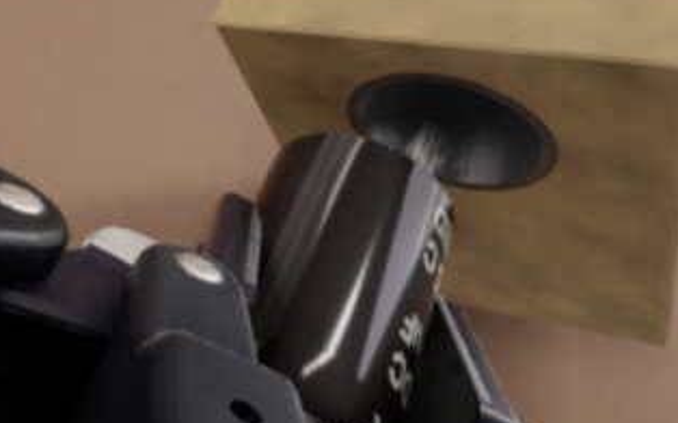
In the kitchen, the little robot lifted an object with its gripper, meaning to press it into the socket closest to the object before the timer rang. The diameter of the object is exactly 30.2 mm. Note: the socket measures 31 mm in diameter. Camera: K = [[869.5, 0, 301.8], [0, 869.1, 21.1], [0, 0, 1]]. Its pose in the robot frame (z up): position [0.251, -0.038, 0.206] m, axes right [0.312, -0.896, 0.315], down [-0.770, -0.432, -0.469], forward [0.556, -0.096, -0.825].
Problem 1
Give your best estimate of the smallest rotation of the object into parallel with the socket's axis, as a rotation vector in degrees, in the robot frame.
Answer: [0, -10, 6]
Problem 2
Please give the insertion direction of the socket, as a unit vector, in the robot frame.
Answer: [1.00, 0.00, 0.00]
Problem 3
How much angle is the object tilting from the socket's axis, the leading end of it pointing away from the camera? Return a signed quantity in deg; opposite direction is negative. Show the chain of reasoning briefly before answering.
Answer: If it were straight, the object would be seen about 66° from end-on
It's seen about 54° from end-on
Its back end leans 66 - 54 = 12° nearer to the camera, so its leading end points further from the camera
=> 12
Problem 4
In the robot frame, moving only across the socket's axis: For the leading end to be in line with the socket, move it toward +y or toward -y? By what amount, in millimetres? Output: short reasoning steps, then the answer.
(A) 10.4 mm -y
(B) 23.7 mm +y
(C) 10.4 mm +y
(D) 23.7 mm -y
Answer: Move to the right ≈ 10.8 mm, along [0.00, -0.95, 0.30]
Move further from the camera ≈ 0.3 mm, along [0.00, -0.30, -0.95]
y: 10.8 × -0.95 + 0.3 × -0.3 = -10.4 mm
=> A
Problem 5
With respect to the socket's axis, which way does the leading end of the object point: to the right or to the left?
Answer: Right
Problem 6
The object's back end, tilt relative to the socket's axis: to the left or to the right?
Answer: Left
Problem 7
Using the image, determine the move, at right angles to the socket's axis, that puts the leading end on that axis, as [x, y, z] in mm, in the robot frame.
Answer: [0.0, -10.4, 3.0]
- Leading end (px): [361, 195]
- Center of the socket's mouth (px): [448, 136]
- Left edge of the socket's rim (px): [359, 109]
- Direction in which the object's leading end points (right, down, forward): [0.34, -0.63, 0.70]
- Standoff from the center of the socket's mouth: 15.0 mm
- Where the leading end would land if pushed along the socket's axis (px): [386, 116]
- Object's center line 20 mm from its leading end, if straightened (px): [324, 316]
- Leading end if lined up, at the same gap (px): [427, 217]
